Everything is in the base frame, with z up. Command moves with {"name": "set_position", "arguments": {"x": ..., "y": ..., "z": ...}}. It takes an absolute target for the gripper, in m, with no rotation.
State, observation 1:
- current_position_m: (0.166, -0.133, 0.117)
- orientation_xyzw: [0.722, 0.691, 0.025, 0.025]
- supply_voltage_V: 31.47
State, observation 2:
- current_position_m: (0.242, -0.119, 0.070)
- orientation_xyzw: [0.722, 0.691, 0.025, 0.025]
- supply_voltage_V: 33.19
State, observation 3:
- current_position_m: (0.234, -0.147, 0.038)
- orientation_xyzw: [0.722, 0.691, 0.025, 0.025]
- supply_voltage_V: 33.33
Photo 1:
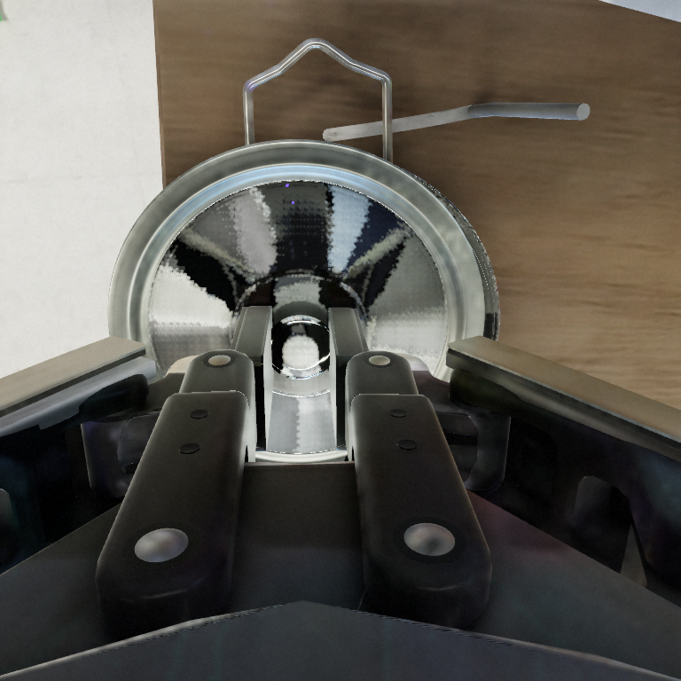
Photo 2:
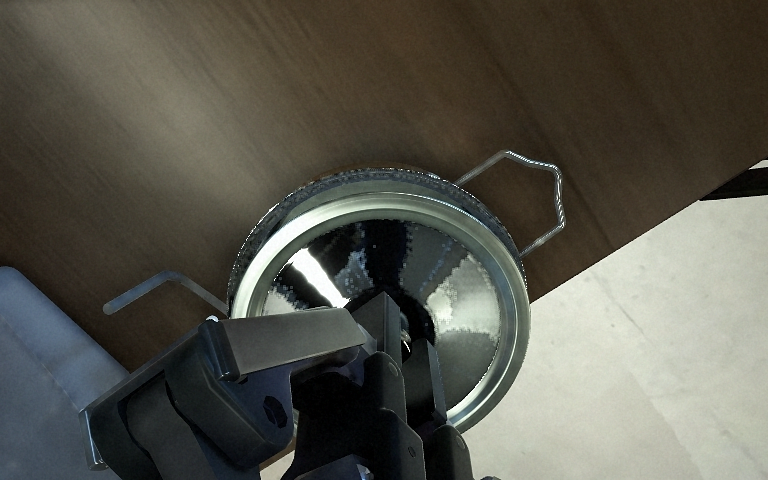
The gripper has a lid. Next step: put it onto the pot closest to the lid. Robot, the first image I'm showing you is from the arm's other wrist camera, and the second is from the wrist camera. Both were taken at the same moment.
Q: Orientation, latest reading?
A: [0.722, 0.691, 0.025, 0.025]

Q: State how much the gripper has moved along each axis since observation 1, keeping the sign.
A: (0.068, -0.014, -0.079)
